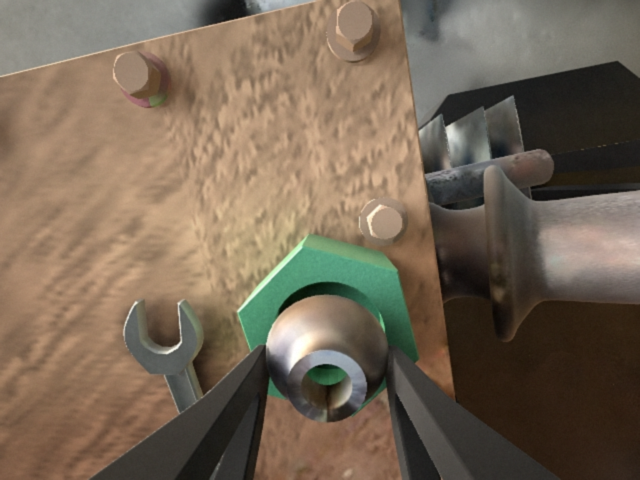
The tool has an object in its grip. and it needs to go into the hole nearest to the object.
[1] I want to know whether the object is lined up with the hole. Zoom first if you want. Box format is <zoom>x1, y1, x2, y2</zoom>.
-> <zoom>230, 240, 430, 440</zoom>
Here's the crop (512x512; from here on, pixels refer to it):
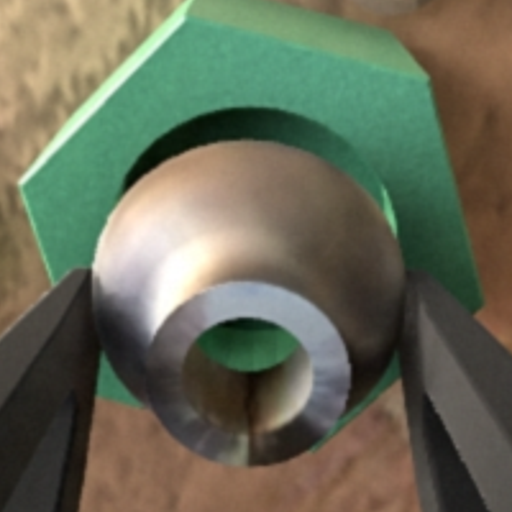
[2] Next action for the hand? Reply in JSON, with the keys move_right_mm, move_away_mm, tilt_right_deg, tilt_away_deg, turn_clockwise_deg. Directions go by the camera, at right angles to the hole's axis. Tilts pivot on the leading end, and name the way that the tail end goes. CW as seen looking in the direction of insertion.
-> {"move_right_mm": 0.3, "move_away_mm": 0.6, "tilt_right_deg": -1, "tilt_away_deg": -1, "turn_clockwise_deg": 0}
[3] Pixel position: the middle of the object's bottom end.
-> (248, 279)
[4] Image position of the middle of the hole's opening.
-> (251, 245)
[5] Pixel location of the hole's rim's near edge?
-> (256, 106)
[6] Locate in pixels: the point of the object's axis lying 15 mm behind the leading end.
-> (247, 347)
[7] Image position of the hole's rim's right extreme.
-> (397, 252)
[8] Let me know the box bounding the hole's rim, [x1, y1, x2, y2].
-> [109, 107, 396, 376]
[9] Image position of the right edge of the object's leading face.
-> (399, 285)
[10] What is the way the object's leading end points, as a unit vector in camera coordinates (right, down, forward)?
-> [0.03, -0.17, 0.98]
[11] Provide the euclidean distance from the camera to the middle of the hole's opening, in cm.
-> 12.1 cm
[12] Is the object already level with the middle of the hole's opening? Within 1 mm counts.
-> No
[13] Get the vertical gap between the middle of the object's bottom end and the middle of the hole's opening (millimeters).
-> 10.9
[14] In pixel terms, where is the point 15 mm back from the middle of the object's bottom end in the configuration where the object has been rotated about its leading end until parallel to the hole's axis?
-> (245, 345)
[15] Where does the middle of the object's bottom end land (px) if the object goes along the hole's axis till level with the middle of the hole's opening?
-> (249, 242)
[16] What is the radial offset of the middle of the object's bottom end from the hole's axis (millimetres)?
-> 0.6
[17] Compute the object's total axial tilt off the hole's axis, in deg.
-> 1.3
